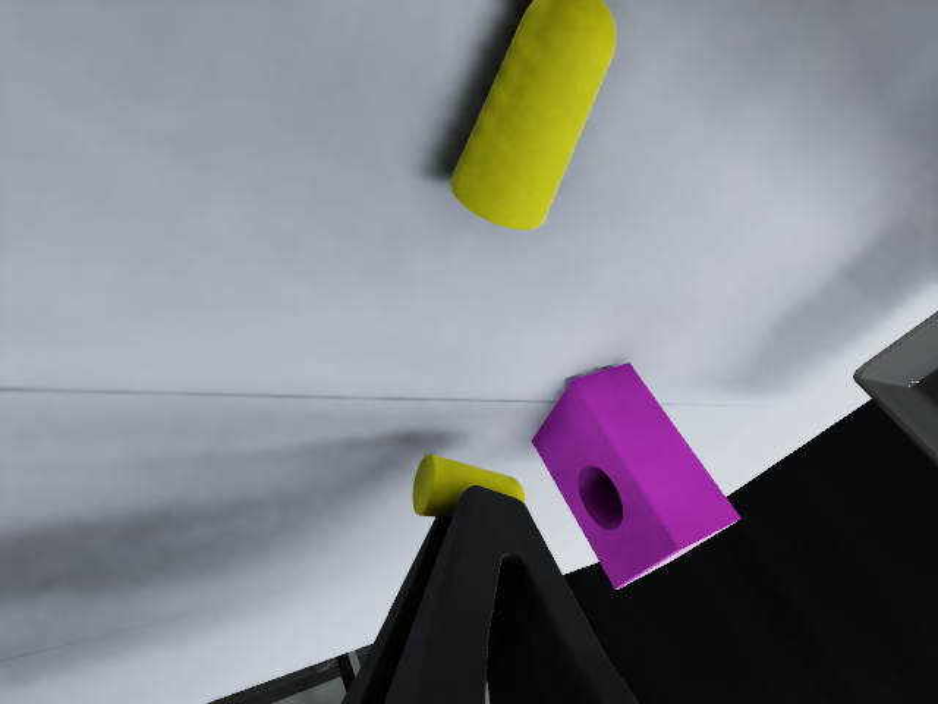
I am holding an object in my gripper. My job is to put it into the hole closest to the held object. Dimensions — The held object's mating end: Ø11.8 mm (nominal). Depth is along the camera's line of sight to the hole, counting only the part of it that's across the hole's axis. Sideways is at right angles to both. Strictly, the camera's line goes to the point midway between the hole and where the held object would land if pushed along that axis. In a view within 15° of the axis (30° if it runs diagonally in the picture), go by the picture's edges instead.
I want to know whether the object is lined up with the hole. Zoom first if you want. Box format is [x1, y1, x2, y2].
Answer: [350, 300, 710, 660]
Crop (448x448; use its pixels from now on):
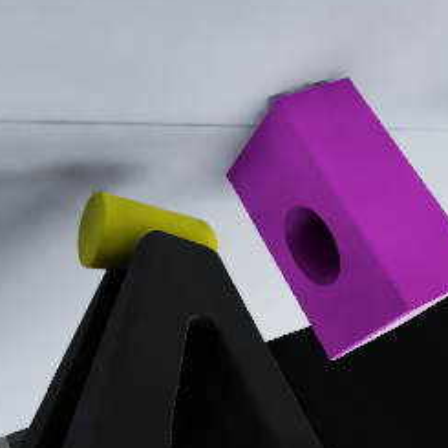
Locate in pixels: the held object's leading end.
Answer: [214, 250]
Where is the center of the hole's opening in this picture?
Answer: [310, 245]
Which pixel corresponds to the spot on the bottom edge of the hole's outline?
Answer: [329, 286]
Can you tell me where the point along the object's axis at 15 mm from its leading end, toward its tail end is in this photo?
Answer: [140, 237]
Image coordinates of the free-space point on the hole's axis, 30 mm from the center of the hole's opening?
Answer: [181, 300]
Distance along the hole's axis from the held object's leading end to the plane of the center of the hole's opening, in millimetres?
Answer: 21.2 mm
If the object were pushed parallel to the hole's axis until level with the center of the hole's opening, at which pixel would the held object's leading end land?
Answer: [303, 215]
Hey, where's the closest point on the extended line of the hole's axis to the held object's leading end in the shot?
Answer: [222, 283]
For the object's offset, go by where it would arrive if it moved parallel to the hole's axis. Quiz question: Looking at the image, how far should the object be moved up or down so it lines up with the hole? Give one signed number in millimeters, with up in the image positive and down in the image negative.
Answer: -5.8 mm
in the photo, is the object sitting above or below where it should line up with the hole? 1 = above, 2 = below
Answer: 1
